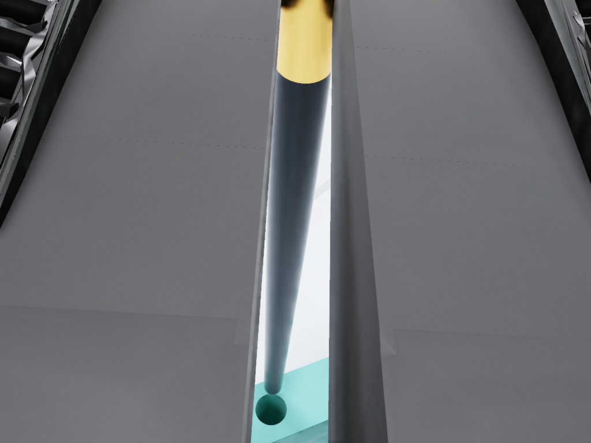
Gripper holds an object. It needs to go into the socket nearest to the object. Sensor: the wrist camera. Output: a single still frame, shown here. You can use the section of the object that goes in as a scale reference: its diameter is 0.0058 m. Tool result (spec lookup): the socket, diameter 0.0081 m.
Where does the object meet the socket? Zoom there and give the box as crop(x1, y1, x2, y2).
crop(230, 340, 330, 440)
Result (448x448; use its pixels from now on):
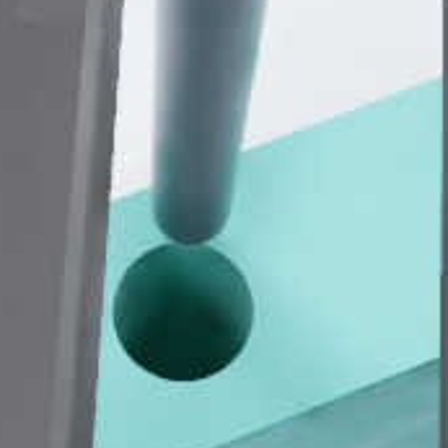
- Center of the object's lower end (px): [189, 220]
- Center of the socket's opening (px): [183, 311]
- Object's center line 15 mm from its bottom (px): [200, 112]
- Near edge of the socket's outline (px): [174, 381]
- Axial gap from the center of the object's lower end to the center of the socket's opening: 3.0 mm
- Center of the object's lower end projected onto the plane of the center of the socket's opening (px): [187, 236]
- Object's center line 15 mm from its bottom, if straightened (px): [200, 136]

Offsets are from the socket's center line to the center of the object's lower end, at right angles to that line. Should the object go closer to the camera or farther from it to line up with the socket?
Closer

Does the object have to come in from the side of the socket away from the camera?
Yes

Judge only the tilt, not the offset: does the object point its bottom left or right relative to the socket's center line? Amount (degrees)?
1° right

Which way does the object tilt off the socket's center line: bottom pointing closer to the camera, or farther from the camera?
Closer
